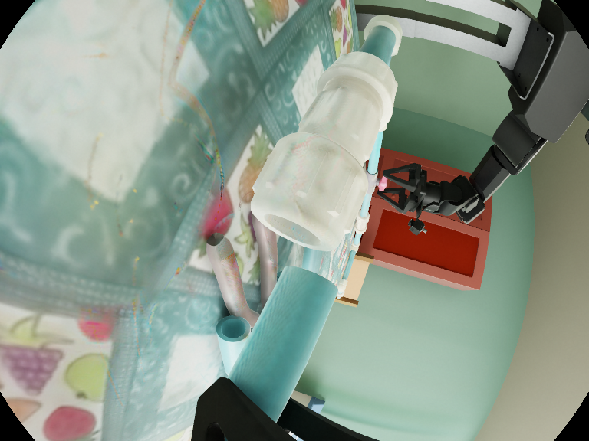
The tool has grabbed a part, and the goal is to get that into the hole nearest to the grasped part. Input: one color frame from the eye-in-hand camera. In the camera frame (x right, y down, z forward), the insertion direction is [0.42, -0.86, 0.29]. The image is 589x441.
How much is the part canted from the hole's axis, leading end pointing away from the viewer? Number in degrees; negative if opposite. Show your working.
If it were straight, the part would be seen about 84° from end-on
It's seen about 74° from end-on
Its tail end leans 84 - 74 = 10° toward the viewer, so its leading end points away from the viewer
=> 10
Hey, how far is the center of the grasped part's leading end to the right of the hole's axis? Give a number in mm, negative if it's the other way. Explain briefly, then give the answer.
Leading end at (312, 277), hole at (291, 231)
Gap along the axis ≈ 11.7 mm
Pushed straight in, it lands at (325, 248)
Its miss has a component of 37.8 px to the right
Scale that way ≈ 2.77 px/mm
Offset = 37.8 / 2.77 = 13.6 mm
=> 13.6
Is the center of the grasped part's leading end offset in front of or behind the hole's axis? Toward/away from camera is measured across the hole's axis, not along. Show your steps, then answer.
Leading end at (312, 277), hole at (291, 231)
Gap along the axis ≈ 11.7 mm
Pushed straight in, it lands at (325, 248)
Its miss has a component of 1.9 px away from the viewer
Scale that way ≈ 0.68 px/mm
Offset = 1.9 / 0.68 = 2.8 mm
=> Behind
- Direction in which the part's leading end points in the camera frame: [0.42, -0.79, 0.45]
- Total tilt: 10 deg
